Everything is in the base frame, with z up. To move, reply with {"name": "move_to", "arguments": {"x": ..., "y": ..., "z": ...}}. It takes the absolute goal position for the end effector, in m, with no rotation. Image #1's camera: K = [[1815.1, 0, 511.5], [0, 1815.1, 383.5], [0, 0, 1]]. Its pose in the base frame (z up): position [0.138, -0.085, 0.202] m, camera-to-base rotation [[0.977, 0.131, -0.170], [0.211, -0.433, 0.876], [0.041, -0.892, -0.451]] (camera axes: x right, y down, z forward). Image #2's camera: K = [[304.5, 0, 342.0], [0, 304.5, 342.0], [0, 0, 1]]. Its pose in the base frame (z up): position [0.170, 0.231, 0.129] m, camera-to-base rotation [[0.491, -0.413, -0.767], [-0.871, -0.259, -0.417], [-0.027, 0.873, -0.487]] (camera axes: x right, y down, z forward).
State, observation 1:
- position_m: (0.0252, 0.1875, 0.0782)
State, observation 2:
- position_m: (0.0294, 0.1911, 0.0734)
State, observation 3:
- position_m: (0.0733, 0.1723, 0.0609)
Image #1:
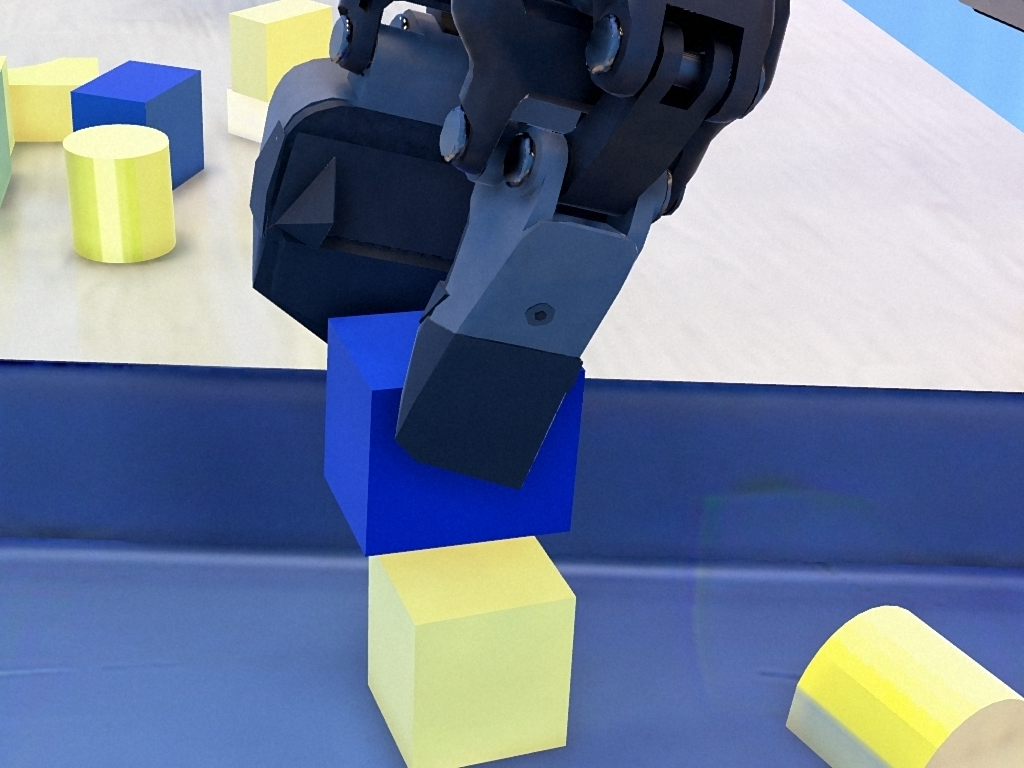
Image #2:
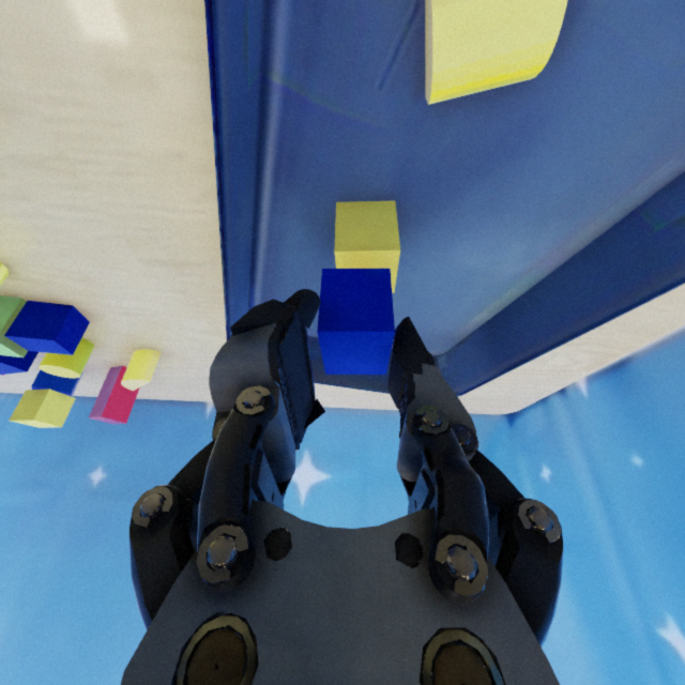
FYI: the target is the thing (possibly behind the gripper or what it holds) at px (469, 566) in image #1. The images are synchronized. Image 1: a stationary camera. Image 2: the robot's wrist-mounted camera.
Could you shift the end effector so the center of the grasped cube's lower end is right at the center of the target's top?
{"name": "move_to", "arguments": {"x": 0.0786, "y": 0.1698, "z": 0.0505}}
